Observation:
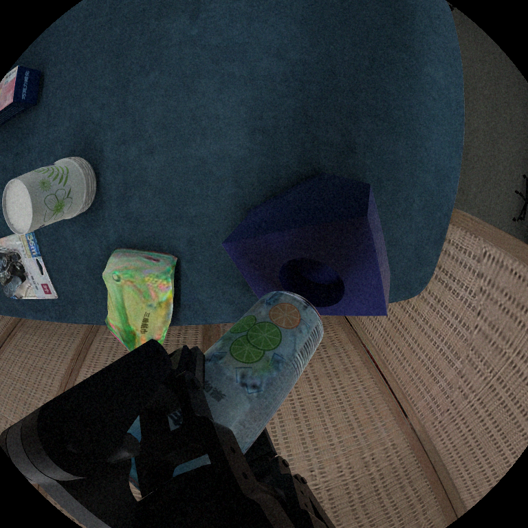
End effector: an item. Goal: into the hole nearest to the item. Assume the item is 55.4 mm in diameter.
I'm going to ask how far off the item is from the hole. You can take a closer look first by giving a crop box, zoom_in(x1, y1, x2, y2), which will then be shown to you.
zoom_in(130, 218, 440, 528)
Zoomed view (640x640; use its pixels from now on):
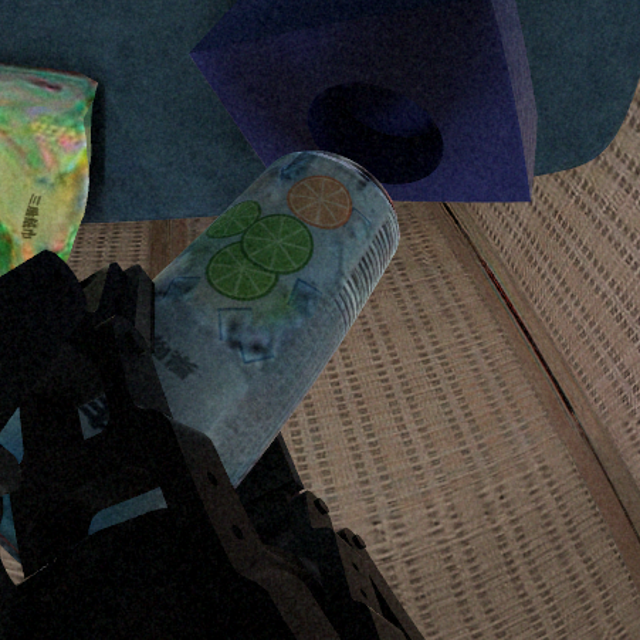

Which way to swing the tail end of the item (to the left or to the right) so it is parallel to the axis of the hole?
right

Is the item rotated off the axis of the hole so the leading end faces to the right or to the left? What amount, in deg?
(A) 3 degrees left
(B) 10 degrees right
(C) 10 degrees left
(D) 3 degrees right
B

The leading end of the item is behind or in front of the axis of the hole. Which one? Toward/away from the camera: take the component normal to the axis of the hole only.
behind

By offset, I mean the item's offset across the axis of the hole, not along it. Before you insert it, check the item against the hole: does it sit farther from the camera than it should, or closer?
Farther

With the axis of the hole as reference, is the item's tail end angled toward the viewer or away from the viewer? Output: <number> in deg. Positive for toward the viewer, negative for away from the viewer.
10

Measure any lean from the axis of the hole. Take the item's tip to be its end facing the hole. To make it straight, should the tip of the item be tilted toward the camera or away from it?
The tip should be tilted 10° toward the camera.

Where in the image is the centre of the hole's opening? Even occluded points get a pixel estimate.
(373, 138)

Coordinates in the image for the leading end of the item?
(335, 205)

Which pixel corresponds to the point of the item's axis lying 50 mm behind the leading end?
(258, 303)

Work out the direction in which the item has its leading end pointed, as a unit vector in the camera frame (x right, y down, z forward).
[0.55, -0.46, 0.70]

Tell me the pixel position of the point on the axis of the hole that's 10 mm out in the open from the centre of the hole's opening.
(365, 156)

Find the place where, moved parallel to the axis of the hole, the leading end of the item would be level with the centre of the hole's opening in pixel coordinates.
(364, 139)

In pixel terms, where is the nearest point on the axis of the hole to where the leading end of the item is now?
(345, 204)
